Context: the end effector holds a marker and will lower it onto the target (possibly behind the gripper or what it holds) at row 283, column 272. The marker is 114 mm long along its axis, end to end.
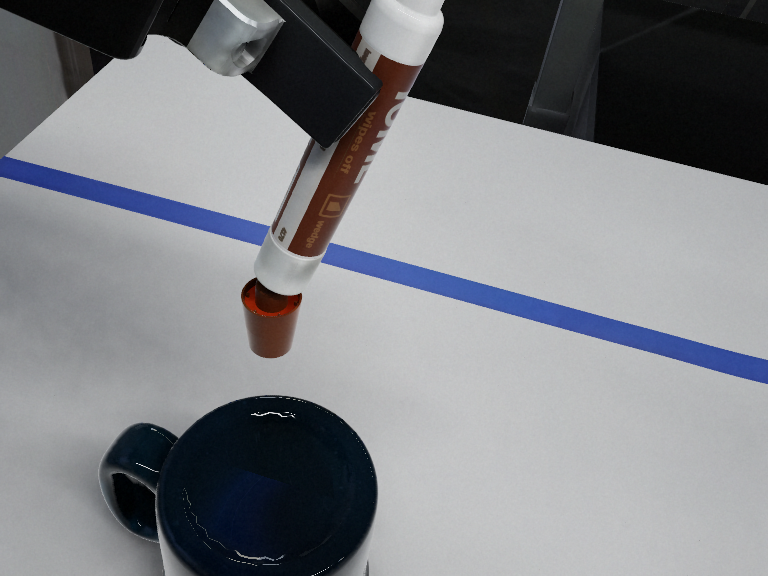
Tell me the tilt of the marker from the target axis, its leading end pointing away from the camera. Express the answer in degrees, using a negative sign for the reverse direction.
0
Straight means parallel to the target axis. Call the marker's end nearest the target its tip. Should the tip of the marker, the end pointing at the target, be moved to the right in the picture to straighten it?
Yes
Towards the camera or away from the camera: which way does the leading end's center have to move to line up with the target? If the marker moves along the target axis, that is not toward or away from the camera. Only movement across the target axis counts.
towards
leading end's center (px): (281, 274)
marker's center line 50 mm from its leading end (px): (342, 147)
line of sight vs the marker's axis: 48 degrees
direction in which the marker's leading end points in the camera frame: [-0.41, 0.66, 0.63]
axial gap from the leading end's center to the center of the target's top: 3.2 mm
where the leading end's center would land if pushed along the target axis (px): (281, 281)
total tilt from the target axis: 17 degrees
